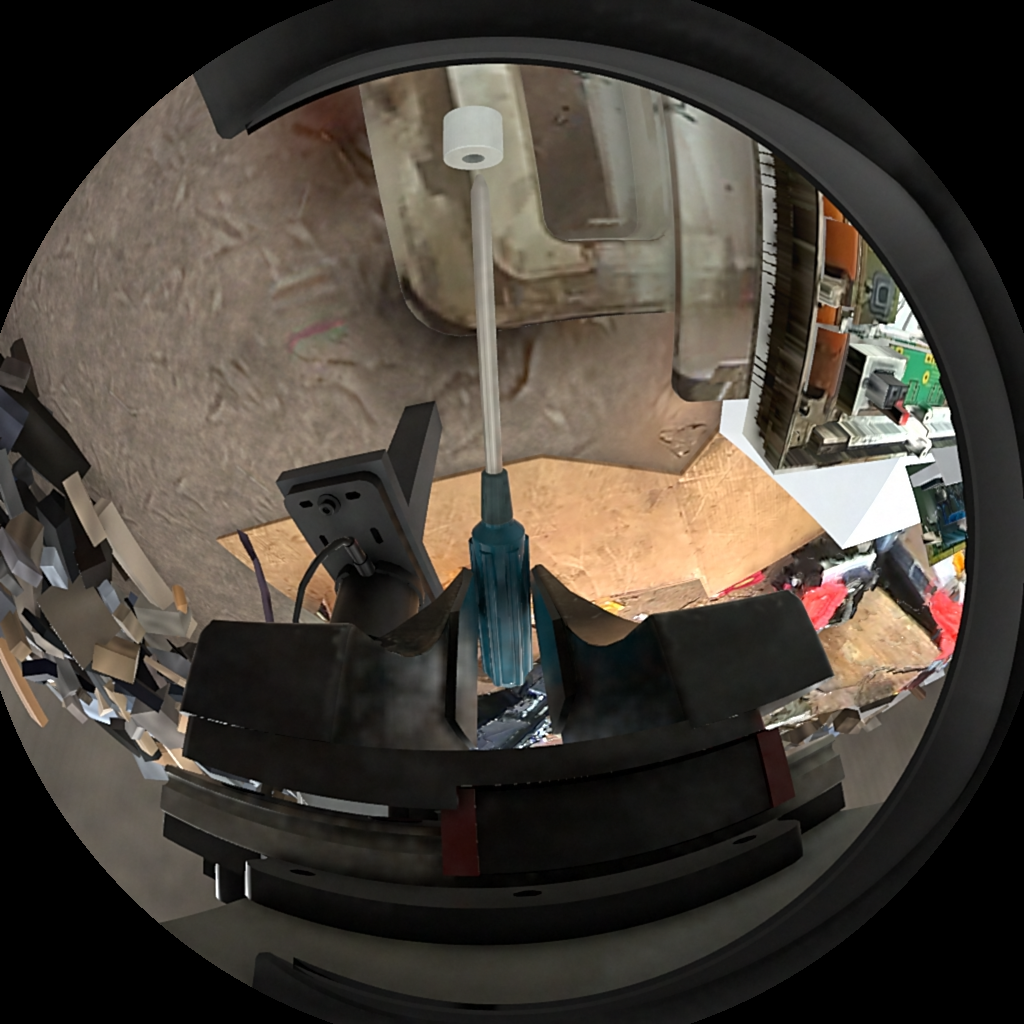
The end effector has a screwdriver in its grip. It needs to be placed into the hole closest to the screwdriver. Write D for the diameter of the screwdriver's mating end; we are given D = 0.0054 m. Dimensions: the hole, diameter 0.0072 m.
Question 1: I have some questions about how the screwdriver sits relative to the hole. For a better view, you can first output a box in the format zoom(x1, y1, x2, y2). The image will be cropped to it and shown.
zoom(380, 100, 550, 270)
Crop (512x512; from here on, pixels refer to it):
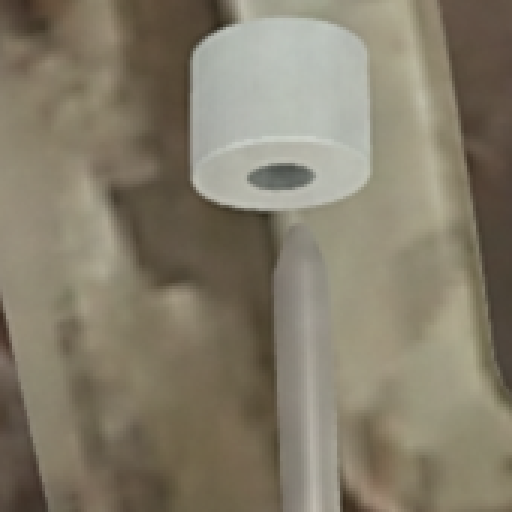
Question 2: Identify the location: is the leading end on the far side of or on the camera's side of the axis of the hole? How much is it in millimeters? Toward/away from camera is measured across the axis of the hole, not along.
9 mm to the camera's side
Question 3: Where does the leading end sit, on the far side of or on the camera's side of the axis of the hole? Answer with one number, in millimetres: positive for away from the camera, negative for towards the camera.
-9
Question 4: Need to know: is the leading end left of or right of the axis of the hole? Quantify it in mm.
2 mm right
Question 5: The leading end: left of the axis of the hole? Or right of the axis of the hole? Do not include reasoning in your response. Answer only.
right
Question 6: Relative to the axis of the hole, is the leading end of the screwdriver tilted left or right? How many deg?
0°
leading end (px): [299, 223]
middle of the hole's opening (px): [281, 177]
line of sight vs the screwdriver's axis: 66°
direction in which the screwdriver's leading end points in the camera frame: [-0.04, -0.89, -0.46]
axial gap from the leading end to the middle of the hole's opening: 10 mm
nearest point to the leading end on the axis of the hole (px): [283, 254]
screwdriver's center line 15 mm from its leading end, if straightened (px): [303, 353]
